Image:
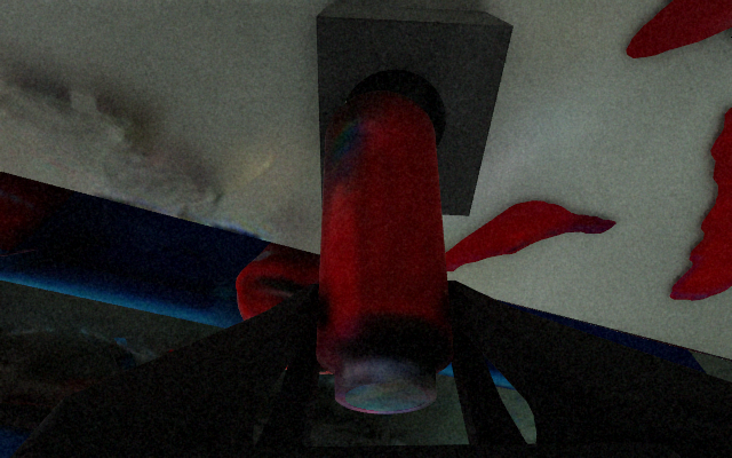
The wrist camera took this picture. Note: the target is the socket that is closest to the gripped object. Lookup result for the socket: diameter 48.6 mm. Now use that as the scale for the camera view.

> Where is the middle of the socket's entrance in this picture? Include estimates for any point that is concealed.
[393, 124]

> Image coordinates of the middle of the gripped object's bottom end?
[379, 137]

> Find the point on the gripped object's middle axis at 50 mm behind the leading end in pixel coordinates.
[381, 221]

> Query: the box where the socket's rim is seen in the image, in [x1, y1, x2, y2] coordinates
[341, 69, 445, 171]

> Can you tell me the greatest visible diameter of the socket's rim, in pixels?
105 px

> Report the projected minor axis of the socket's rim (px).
101 px

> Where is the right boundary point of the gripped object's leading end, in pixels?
[432, 134]

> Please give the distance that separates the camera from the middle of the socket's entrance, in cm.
18.7 cm

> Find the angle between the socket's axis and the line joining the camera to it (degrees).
20°

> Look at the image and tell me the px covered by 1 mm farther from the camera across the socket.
2.1

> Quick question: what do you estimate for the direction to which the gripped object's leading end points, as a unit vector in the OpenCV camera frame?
[0.01, -0.74, 0.67]

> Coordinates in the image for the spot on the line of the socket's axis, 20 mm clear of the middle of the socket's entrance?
[394, 141]

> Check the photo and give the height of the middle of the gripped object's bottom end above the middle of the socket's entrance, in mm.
14 mm

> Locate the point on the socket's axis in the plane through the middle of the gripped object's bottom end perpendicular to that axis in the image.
[394, 135]

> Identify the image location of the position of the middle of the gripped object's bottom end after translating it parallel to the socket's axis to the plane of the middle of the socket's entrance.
[379, 126]

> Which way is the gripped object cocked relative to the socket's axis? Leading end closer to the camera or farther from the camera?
closer
